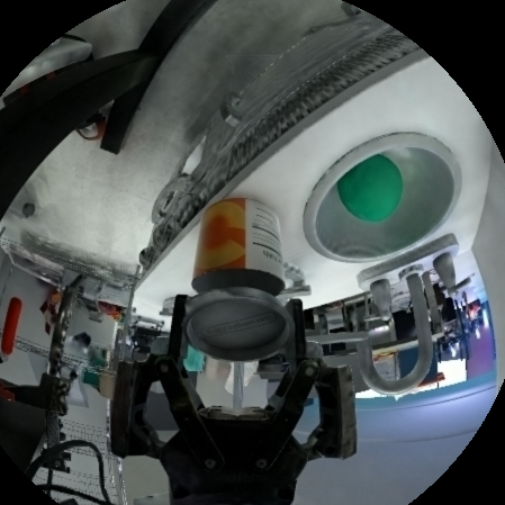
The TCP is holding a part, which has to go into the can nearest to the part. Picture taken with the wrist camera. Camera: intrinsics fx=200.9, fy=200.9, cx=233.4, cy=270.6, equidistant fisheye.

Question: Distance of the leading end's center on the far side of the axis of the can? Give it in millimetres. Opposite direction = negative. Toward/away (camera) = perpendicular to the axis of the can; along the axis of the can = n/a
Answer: -8
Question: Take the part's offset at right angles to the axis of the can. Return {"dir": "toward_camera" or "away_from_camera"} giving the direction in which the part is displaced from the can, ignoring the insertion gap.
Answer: {"dir": "toward_camera"}
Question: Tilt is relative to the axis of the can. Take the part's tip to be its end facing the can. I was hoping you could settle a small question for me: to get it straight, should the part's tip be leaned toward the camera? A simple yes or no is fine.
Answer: Yes
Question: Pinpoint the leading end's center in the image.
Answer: [238, 324]
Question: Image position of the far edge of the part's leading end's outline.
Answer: [237, 349]
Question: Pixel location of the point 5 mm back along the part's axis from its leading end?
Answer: [238, 330]
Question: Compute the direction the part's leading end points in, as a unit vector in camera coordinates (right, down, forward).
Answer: [0.03, -0.59, 0.80]
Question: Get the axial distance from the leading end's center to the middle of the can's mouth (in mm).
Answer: 26
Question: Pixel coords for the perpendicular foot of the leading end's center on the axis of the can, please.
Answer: [237, 326]
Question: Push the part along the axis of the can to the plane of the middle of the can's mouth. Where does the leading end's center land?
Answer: [239, 284]
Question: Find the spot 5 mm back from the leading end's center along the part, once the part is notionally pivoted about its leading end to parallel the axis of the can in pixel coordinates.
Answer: [238, 332]
